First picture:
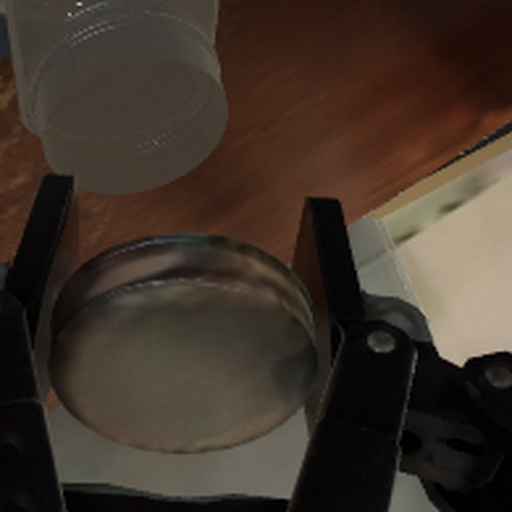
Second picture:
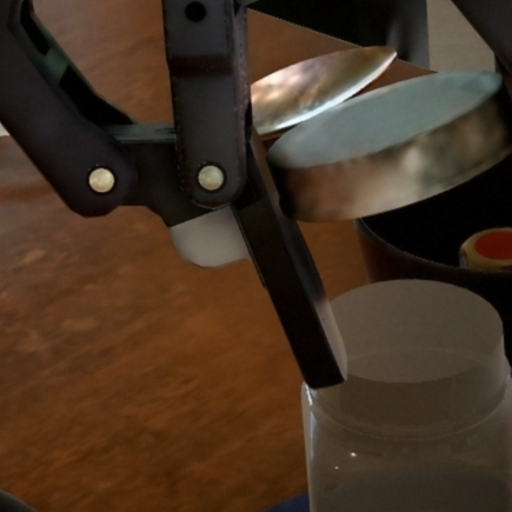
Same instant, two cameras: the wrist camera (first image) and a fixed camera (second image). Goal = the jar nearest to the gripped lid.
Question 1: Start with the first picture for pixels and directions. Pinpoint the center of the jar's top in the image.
(136,132)

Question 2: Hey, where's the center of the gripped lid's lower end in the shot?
(183,331)

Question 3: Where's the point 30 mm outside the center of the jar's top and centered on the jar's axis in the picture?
(172,259)

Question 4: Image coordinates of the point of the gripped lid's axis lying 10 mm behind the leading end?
(182,376)

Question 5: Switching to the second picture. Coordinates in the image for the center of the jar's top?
(405,328)

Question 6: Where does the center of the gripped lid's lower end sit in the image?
(401,170)

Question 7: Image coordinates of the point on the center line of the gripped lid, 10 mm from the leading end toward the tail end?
(383,119)

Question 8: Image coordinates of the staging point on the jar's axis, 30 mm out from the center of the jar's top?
(398,191)

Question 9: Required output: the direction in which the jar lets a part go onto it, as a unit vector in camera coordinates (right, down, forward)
[0.13, 0.87, 0.48]

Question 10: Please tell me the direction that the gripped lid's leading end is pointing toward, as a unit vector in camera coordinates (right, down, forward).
[0.36, 0.91, 0.22]

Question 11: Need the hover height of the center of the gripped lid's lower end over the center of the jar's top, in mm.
39.3

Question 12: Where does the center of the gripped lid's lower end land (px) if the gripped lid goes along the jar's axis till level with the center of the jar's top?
(411,353)

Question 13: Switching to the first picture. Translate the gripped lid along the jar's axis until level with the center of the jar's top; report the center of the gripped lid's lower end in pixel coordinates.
(136,162)

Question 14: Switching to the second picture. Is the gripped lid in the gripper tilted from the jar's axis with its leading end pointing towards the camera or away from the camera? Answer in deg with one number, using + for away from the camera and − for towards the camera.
-12.7

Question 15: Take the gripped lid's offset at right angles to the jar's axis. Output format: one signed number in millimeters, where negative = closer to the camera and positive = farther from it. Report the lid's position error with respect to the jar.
-8.7

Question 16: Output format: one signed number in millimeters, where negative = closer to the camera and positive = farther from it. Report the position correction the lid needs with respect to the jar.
8.7

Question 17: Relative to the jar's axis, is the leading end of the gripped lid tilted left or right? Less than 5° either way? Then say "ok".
right

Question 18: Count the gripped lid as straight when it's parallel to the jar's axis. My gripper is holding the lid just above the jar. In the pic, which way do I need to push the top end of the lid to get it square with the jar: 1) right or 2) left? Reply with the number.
1

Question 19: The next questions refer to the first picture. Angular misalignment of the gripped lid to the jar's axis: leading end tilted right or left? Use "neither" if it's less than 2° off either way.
right

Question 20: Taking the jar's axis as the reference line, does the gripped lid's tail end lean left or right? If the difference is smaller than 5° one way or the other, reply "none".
left

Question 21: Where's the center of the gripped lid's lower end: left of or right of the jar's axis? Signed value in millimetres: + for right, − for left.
-1.6

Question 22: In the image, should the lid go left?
No
